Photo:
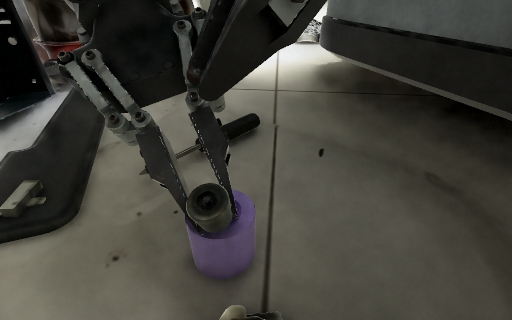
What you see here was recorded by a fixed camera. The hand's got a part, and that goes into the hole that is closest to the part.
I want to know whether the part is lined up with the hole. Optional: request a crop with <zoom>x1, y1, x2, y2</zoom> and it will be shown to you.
<zoom>170, 140, 290, 260</zoom>
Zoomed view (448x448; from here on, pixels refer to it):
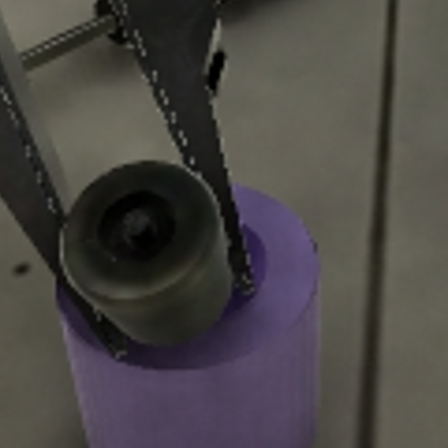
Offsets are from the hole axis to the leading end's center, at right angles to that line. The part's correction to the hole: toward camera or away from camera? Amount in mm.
Away from camera, 6.9 mm.
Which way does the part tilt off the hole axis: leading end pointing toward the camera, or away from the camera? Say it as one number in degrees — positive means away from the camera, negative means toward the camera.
18
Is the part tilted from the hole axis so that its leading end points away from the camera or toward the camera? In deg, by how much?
Away, 18°
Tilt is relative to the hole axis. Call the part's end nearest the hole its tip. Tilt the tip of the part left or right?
Left
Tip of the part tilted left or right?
Right
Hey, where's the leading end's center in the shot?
(173,287)
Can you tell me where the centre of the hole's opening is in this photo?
(189,265)
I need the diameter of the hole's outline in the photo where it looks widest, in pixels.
159 px
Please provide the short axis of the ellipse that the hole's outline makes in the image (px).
113 px
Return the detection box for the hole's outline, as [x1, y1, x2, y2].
[109, 211, 267, 326]
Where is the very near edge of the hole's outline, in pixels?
(196,325)
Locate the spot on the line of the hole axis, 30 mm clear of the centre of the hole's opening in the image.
(172,102)
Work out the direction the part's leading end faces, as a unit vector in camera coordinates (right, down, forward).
[0.11, 0.58, 0.80]
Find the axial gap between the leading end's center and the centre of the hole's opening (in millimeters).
3.1 mm
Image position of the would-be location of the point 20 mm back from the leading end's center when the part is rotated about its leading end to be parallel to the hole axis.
(160,179)
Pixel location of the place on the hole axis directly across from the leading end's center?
(187,250)
